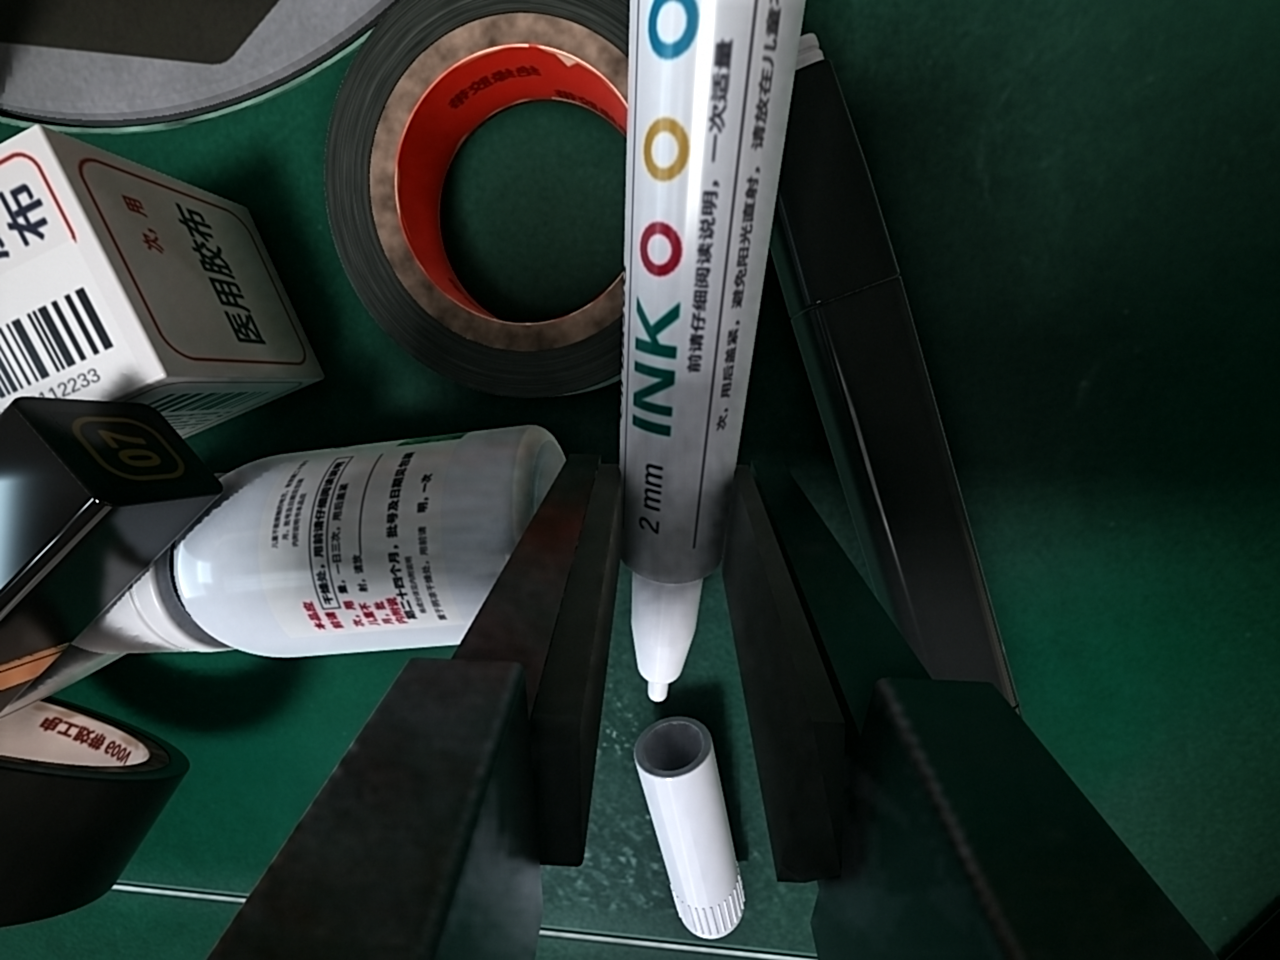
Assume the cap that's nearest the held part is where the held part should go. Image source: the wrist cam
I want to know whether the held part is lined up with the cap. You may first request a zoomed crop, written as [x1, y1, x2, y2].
[480, 490, 840, 850]
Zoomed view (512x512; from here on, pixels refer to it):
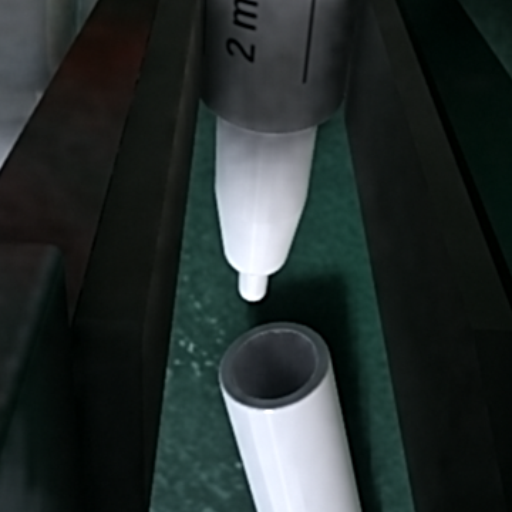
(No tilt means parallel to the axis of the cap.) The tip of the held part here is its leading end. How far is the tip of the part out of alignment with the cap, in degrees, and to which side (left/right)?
12 degrees, left
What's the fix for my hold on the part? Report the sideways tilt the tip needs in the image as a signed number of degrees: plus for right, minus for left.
12°
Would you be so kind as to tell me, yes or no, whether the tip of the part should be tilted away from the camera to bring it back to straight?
No
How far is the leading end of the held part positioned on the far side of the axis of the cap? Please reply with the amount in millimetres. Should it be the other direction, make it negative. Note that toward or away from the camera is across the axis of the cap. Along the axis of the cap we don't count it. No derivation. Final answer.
-3.1
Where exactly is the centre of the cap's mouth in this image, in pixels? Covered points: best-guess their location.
(273, 362)
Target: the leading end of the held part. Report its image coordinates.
(251, 295)
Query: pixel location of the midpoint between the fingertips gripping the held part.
(273, 31)
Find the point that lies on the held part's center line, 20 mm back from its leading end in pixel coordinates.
(262, 175)
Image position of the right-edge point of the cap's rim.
(315, 351)
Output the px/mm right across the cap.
7.7
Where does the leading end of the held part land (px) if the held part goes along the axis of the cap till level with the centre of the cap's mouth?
(273, 382)
